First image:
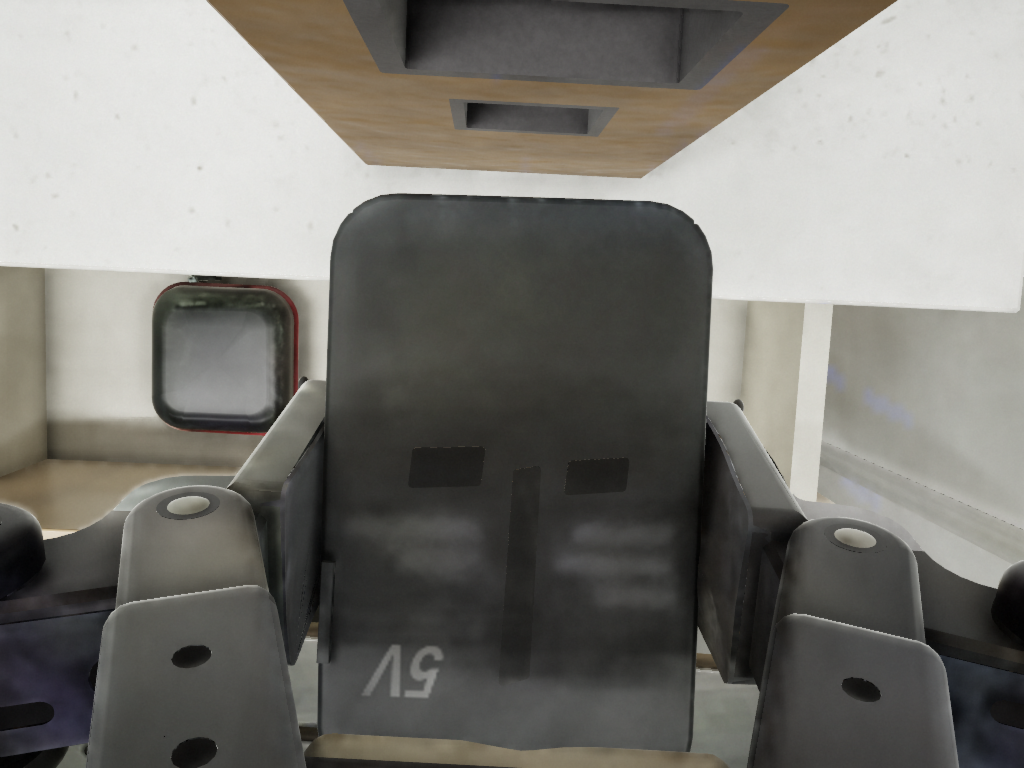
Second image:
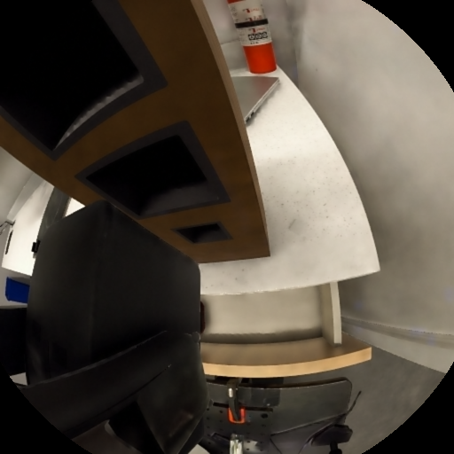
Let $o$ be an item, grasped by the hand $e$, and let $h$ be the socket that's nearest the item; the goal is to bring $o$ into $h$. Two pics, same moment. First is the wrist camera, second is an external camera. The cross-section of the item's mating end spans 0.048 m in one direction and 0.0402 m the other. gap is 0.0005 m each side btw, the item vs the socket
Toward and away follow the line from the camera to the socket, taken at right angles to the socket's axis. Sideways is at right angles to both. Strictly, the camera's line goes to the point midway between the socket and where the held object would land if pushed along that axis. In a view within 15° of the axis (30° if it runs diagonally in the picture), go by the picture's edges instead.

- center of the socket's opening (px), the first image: [550, 44]
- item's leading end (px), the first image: [524, 218]
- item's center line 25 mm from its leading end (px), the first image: [517, 389]
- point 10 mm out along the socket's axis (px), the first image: [547, 110]
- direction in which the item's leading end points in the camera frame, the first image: [0.04, -1.00, -0.03]
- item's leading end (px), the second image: [116, 240]
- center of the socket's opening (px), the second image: [151, 187]
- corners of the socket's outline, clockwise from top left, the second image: [84, 177], [178, 133], [219, 199], [139, 216]
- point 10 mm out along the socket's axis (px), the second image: [147, 207]
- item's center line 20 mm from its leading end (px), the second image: [106, 299]
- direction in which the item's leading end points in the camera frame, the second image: [-0.02, -0.89, 0.46]
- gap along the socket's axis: 27.5 mm
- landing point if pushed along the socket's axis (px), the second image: [131, 176]
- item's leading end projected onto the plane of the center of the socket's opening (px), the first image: [533, 23]
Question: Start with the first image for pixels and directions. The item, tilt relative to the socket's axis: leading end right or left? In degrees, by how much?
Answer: 0 degrees
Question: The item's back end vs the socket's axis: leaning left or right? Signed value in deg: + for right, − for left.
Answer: 0
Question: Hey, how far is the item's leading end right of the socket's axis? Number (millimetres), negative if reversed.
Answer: -2.7
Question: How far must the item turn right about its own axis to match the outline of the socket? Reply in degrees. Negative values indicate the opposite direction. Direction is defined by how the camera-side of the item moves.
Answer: 1
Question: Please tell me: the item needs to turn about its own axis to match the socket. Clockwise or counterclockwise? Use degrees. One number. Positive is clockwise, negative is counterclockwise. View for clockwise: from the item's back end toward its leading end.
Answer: 1
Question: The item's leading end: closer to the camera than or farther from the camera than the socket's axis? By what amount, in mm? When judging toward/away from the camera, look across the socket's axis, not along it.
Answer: 10.4 mm closer
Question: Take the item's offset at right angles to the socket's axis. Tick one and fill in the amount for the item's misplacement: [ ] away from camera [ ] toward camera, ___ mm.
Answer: Toward camera, 10.4 mm
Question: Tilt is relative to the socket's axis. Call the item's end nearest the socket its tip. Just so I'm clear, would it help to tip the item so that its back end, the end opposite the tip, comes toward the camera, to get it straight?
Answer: No
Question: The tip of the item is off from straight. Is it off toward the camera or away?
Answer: away
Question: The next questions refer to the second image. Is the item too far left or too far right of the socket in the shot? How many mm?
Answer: Left, 9.7 mm
